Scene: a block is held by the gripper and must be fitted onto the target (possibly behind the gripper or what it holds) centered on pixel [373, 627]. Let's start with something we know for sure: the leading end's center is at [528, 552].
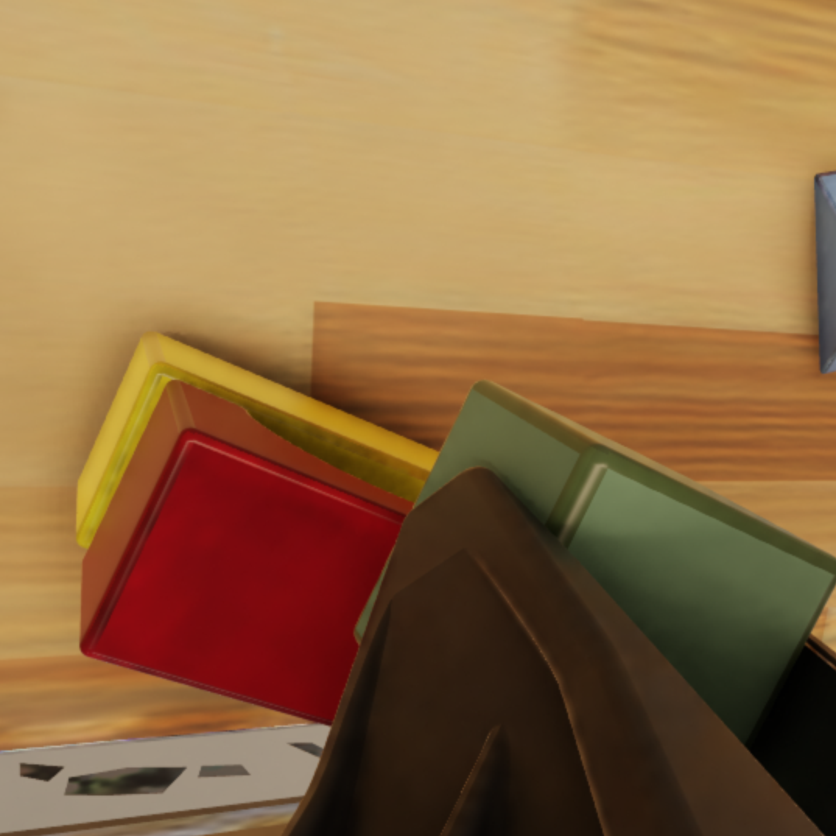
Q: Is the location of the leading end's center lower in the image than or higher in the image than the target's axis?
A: higher
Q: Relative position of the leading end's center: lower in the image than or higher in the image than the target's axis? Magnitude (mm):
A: 16 mm higher
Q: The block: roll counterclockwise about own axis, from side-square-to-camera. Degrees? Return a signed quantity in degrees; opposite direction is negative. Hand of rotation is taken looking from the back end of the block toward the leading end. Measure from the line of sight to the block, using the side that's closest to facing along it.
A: 17
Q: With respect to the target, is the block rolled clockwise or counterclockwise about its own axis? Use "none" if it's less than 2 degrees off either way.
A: none
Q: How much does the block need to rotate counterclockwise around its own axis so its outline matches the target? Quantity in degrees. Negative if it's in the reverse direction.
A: 0
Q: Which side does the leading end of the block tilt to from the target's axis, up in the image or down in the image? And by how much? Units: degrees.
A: 0 degrees
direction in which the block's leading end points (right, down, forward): [-0.43, -0.30, 0.85]
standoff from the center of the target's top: 23 mm
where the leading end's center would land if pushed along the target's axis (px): [463, 491]
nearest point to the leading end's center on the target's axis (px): [422, 711]
